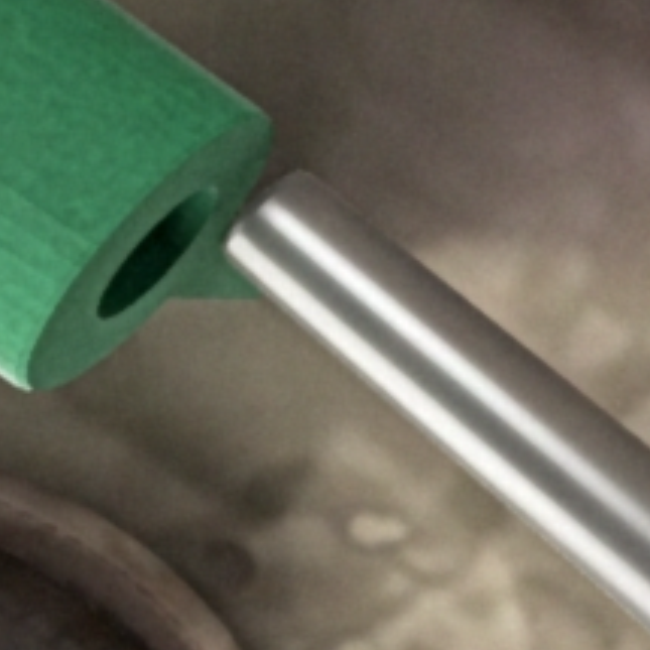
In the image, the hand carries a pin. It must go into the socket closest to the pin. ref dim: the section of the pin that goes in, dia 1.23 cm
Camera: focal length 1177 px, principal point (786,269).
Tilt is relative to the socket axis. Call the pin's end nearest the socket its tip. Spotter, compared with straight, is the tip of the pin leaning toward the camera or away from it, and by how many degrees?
Away from the camera, 2°
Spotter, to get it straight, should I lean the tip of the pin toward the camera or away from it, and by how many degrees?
Toward the camera, 2°
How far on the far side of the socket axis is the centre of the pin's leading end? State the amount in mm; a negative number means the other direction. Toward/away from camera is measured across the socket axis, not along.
+3.4
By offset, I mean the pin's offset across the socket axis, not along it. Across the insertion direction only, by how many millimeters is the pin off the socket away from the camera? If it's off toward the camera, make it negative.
+3.4 mm
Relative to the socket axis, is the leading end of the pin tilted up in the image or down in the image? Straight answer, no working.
up
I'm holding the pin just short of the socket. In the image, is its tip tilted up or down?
Up
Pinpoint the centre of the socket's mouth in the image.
(159,252)
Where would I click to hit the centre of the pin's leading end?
(261,209)
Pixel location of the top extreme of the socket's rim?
(215,187)
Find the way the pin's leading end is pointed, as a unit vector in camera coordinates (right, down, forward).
[-0.74, -0.66, -0.11]
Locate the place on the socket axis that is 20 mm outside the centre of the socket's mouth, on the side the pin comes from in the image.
(359,390)
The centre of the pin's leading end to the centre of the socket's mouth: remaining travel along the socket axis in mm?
3.3 mm
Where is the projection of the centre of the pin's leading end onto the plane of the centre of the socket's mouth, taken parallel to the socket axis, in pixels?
(229,186)
